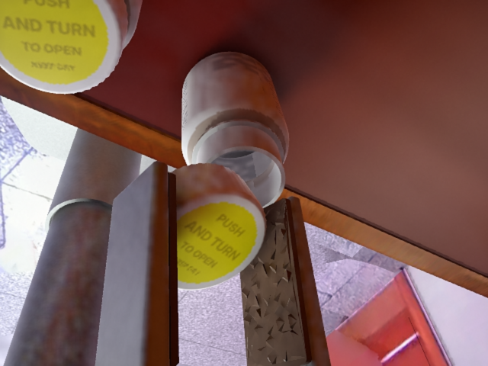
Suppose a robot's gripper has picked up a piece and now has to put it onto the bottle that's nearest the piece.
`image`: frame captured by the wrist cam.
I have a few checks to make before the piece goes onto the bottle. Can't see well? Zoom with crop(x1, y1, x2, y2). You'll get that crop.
crop(20, 10, 310, 300)
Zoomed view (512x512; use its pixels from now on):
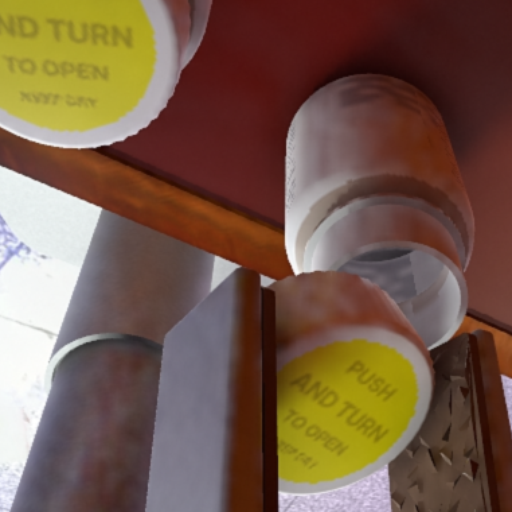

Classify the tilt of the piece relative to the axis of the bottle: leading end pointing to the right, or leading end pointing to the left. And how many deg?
17.0 degrees left

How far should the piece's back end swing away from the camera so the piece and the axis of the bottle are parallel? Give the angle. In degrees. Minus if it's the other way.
2.4

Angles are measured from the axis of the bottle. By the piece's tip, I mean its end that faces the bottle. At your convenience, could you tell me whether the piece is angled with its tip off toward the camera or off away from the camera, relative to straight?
Away

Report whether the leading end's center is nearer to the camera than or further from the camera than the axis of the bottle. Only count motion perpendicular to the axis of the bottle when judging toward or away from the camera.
Nearer

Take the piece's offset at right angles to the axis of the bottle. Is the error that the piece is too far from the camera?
No

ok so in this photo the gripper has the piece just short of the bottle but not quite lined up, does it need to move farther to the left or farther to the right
farther to the right

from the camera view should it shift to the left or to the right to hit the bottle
to the right

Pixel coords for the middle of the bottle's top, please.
(390, 306)

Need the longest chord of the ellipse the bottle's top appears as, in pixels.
156

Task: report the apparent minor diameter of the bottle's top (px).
122

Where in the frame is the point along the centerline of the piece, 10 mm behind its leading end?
(325, 396)

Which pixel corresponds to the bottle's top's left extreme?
(311, 312)

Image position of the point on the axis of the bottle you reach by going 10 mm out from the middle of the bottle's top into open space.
(395, 338)

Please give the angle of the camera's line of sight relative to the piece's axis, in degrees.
41.1

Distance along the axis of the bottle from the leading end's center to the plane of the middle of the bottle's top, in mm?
18.0 mm

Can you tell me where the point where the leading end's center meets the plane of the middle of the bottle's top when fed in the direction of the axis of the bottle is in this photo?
(306, 299)
